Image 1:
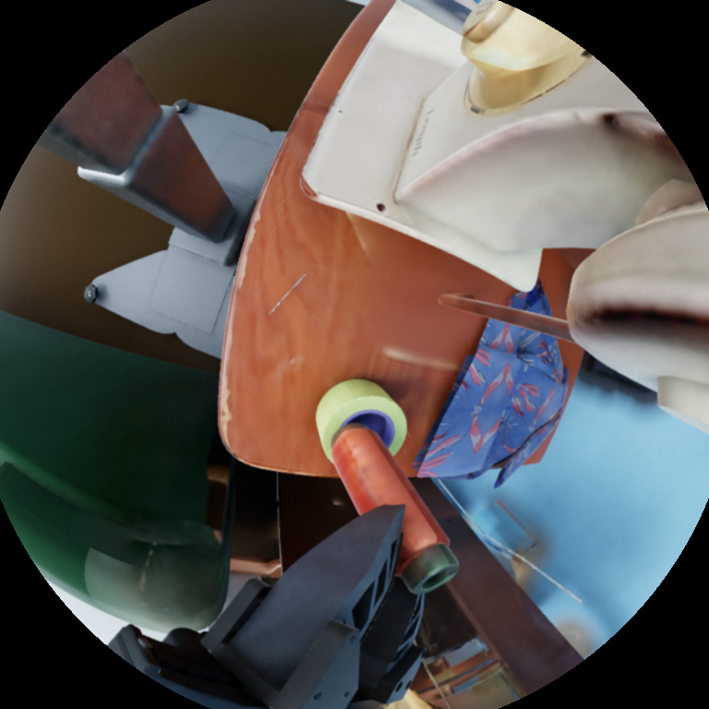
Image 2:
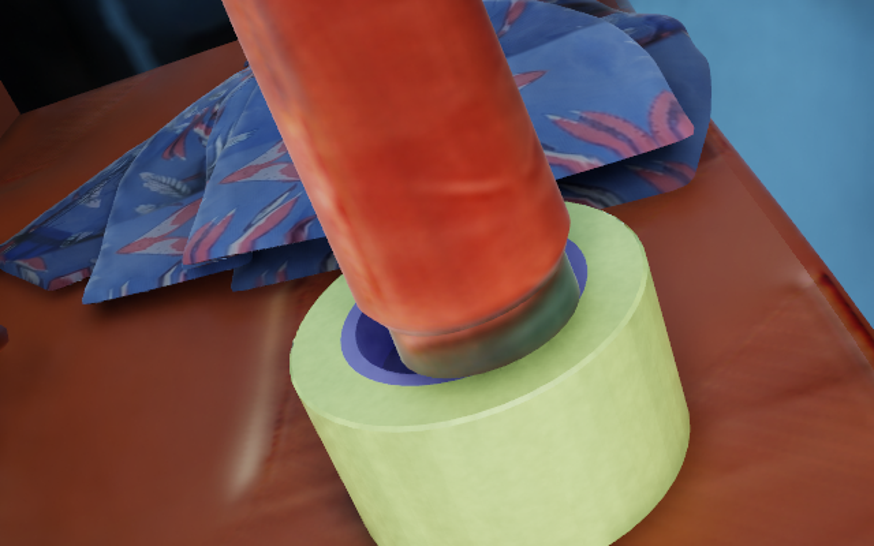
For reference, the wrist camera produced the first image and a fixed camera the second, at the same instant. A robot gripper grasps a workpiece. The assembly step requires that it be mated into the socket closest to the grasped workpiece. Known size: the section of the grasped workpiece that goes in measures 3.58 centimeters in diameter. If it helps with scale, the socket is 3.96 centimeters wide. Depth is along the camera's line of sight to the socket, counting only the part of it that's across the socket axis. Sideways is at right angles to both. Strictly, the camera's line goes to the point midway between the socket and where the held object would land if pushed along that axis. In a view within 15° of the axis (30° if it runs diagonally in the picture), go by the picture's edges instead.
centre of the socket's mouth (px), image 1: (366, 437)
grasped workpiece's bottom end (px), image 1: (352, 442)
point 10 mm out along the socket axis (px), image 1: (370, 444)
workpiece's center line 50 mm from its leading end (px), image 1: (379, 485)
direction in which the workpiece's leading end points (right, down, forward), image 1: [-0.31, -0.21, 0.93]
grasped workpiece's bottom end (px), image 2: (487, 317)
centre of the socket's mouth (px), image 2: (461, 299)
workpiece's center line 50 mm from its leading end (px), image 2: (370, 36)
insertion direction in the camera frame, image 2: [0.32, 0.81, 0.50]
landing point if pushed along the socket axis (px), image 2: (490, 325)
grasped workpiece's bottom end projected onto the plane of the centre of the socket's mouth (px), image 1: (351, 441)
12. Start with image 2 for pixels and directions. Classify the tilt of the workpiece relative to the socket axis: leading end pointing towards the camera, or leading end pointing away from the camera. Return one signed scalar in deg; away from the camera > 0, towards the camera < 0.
-3
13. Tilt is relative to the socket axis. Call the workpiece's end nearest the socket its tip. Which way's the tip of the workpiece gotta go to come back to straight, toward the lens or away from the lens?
Away
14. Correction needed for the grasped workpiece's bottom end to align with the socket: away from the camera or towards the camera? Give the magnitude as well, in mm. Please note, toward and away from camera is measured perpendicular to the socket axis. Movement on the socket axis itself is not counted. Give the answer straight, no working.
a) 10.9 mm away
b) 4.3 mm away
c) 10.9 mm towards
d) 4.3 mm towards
a
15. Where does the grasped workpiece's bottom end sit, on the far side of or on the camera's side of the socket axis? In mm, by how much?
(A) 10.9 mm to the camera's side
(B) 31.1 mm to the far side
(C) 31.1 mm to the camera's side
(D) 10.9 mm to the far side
A
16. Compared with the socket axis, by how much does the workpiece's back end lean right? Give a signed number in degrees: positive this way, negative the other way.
-2
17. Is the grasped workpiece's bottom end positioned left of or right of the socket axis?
right
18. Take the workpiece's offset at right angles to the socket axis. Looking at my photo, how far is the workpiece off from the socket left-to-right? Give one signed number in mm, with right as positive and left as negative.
+3.1 mm
